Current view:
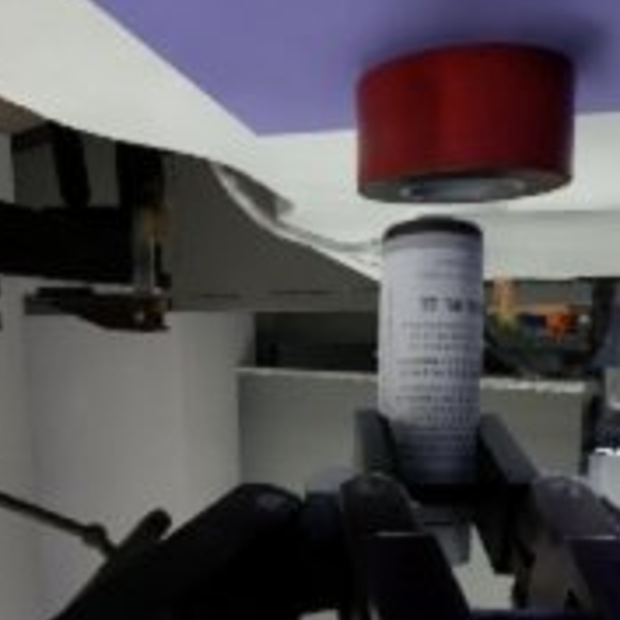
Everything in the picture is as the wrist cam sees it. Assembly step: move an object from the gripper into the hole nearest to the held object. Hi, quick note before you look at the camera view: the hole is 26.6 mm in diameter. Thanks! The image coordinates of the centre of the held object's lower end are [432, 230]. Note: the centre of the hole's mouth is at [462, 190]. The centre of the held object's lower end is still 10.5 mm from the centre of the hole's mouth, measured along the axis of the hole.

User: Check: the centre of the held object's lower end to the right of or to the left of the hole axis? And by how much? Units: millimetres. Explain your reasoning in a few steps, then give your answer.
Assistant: Leading end at [432, 230], hole at [462, 190]
Gap along the axis ≈ 10.5 mm
Pushed straight in, it lands at [433, 184]
Its miss has a component of 29.1 px to the left
Scale that way ≈ 4.24 px/mm
Offset = 29.1 / 4.24 = 6.9 mm
So: left, 6.9 mm

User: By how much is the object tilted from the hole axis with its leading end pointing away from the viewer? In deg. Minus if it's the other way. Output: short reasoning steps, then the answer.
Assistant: If it were straight, the object would be seen about 84° from end-on
It's seen about 75° from end-on
Its rear end leans 84 - 75 = 9° toward the viewer, so its leading end points away from the viewer
So: 9

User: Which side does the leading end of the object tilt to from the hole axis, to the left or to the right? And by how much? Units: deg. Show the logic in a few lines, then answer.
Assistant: Leading end at [432, 230]
50 mm back along its center line: [427, 441]
If it were straight, that would be at [430, 438]
The difference has a component of 1.6 px to the left
At about 4.17 px/mm, that's 1.6 / 4.17 = 0.4 mm
Its rear end leans asin(0.4 / 50) = 0° that way
So: 0 degrees

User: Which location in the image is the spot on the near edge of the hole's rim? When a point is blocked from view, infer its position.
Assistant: [463, 181]

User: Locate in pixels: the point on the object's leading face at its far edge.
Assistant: [433, 242]

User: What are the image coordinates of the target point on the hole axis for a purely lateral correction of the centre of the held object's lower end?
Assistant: [461, 233]

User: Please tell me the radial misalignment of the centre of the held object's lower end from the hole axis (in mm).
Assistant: 13.3 mm
